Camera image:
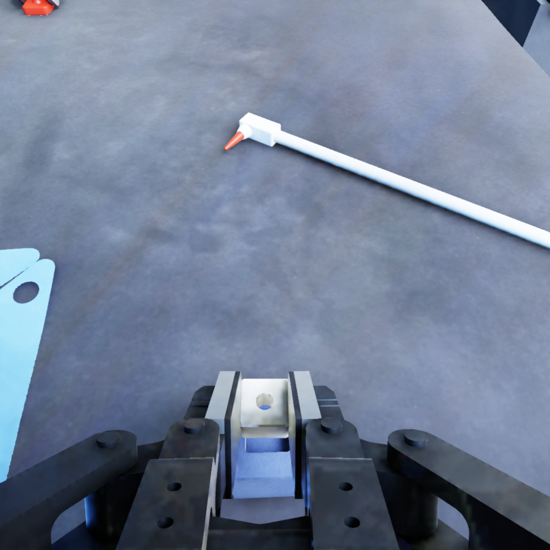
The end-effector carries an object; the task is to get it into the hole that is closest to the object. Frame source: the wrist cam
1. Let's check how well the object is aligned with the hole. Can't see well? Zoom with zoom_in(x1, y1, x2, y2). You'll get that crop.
zoom_in(220, 380, 350, 510)
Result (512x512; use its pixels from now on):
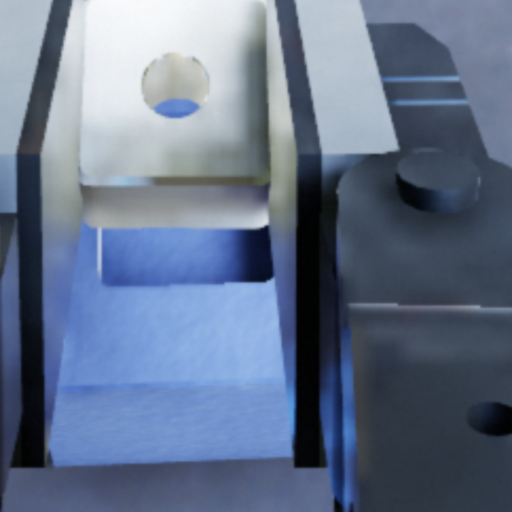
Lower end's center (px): (178, 136)
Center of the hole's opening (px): (185, 195)
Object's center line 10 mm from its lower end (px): (175, 94)
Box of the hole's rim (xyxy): [98, 109, 278, 288]
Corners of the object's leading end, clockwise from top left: (88, 48), (270, 48), (273, 230), (80, 230)
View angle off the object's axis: 20°
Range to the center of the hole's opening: 19.3 cm
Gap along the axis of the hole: 23.2 mm
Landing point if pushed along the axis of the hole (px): (181, 225)

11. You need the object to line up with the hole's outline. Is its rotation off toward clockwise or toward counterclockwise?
It's off toward clockwise.

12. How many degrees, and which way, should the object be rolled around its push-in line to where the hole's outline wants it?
2° counterclockwise.

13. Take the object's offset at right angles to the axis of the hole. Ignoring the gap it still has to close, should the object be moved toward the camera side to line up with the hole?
No

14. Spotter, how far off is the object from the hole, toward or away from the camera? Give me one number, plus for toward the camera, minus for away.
+2.9 mm
